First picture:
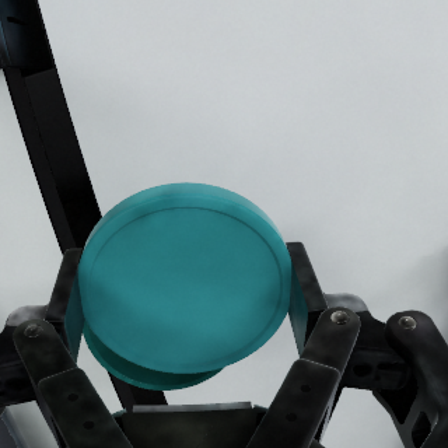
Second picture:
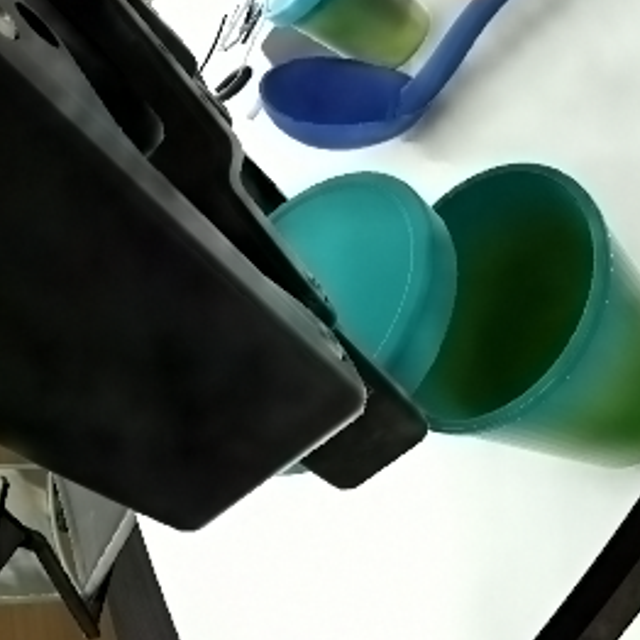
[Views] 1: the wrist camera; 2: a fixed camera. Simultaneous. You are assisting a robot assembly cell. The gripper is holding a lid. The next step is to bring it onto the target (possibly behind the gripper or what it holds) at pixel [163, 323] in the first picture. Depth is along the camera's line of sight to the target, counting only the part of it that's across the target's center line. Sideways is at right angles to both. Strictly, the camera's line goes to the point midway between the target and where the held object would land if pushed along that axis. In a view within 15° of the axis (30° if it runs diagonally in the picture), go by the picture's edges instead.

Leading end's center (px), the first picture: (185, 279)
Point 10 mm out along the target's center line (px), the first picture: (163, 335)
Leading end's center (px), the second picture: (319, 323)
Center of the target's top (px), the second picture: (473, 288)
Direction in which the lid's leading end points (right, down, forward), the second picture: [0.58, 0.40, 0.71]
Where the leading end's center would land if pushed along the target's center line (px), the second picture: (383, 353)
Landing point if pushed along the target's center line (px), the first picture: (183, 258)
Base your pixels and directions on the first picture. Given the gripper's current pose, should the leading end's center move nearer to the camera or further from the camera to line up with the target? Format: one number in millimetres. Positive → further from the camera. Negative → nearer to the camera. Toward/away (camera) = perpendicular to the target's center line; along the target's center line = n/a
28
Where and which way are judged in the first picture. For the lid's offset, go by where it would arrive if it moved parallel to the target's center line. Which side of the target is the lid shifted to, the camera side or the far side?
The camera side, 28 mm.
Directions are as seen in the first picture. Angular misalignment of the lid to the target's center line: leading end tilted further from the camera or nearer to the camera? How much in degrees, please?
Nearer, 10.0°
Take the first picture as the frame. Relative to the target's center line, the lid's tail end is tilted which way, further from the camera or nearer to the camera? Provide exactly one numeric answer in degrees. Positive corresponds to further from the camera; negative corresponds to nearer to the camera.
10.0
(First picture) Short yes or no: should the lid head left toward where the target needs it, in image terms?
Yes
